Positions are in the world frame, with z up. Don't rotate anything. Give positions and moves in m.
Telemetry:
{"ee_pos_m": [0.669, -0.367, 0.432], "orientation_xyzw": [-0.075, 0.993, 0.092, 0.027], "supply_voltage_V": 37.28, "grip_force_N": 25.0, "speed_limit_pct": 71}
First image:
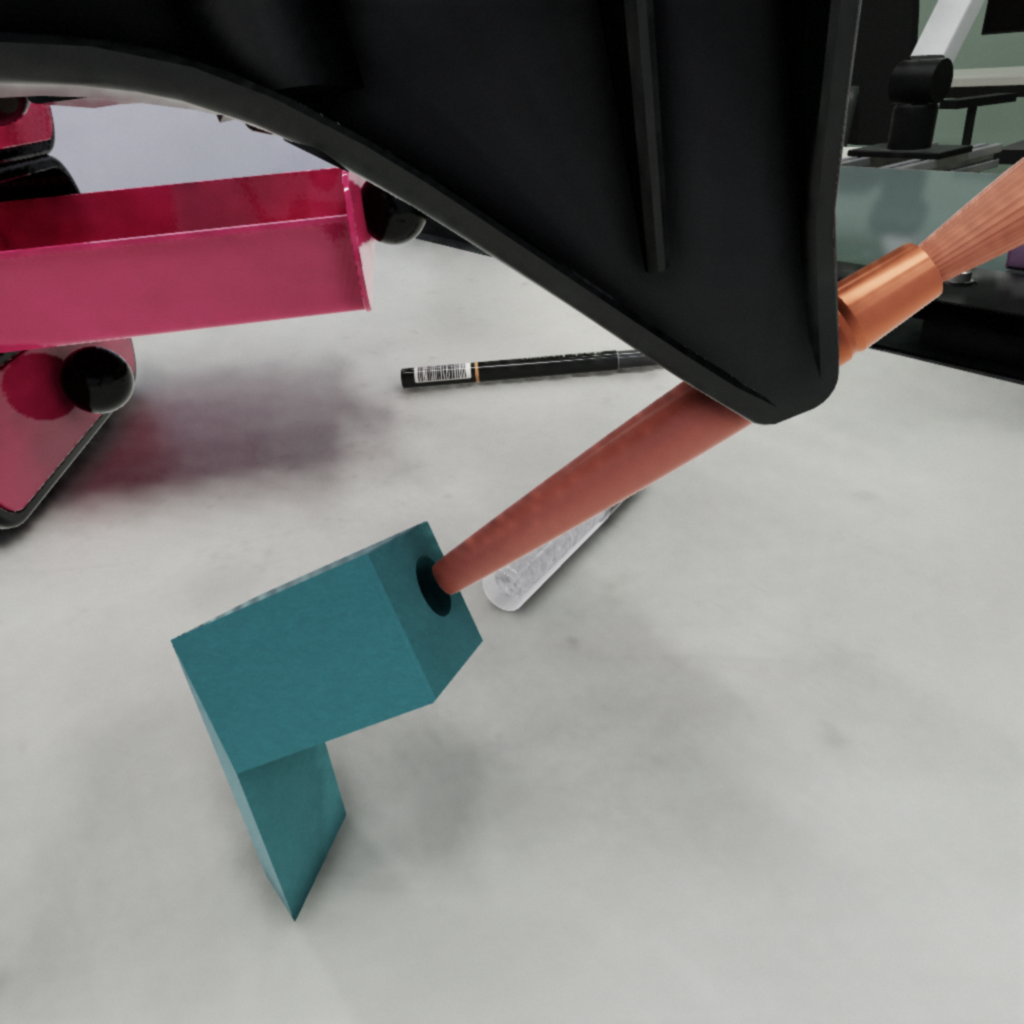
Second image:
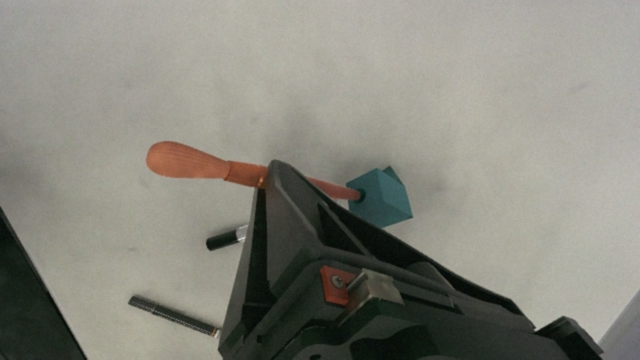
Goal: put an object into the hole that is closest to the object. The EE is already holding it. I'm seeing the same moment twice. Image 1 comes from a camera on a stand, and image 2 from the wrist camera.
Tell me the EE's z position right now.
0.432
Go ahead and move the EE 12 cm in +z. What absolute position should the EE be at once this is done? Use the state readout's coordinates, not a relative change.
[0.669, -0.367, 0.552]
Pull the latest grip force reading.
25.0 N
